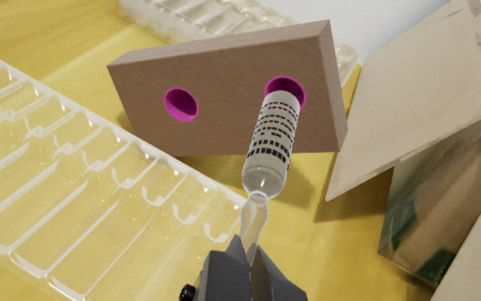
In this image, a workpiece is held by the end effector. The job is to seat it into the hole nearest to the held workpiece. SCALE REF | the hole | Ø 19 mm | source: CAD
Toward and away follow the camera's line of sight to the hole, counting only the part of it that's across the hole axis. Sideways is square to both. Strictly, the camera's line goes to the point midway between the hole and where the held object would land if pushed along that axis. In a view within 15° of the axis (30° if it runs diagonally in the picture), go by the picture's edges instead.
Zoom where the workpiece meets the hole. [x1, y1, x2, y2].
[190, 60, 350, 220]
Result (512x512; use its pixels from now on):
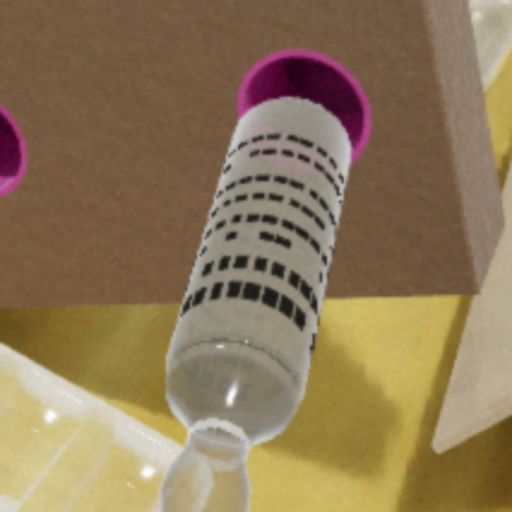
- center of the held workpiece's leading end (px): (293, 142)
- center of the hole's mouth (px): (303, 114)
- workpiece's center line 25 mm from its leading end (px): (266, 249)
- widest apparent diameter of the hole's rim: 125 px
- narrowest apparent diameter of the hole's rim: 109 px
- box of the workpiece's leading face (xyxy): [235, 92, 352, 189]
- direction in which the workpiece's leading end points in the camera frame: [0.21, -0.66, 0.72]
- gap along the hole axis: 4.7 mm
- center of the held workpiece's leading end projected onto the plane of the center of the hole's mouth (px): (302, 128)
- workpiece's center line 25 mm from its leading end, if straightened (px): (239, 224)
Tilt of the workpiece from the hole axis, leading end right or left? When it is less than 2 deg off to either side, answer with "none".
left
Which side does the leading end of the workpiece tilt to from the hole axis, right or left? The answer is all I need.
left
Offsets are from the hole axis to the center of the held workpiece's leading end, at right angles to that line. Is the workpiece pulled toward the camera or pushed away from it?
pushed
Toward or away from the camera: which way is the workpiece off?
Away from the camera
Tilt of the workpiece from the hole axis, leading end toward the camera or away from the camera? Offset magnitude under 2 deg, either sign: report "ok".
toward
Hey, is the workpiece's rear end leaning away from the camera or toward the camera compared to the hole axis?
away
